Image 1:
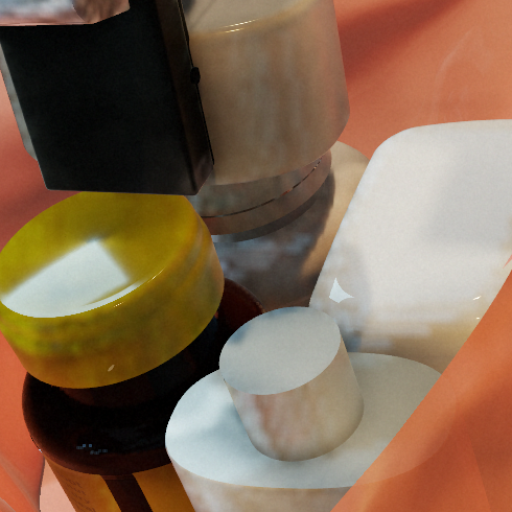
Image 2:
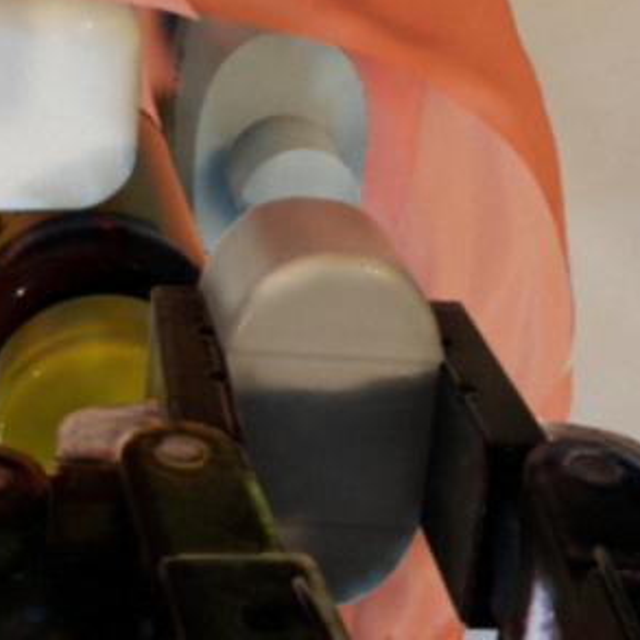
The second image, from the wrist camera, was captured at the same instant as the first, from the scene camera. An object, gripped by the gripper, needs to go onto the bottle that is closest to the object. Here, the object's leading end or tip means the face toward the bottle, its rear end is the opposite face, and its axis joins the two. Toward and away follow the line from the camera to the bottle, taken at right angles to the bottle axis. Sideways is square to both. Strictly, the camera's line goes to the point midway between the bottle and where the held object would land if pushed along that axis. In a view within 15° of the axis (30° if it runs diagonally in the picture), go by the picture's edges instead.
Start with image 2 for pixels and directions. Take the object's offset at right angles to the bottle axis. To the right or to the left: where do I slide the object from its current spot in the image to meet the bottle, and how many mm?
To the right, 9.7 mm

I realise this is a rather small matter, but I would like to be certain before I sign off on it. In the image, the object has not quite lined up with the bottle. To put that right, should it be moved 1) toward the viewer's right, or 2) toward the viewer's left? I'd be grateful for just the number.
1

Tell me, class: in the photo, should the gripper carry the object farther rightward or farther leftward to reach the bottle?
It should carry it farther rightward.

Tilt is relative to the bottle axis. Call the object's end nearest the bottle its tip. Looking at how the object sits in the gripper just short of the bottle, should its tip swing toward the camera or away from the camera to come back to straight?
Its tip should swing 7° toward the camera.

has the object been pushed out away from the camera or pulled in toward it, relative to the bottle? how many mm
pushed out away from the camera, 2.3 mm

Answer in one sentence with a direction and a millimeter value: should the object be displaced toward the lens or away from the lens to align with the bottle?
It should be displaced 2.3 mm toward the lens.

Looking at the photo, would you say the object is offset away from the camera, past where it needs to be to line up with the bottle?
Yes
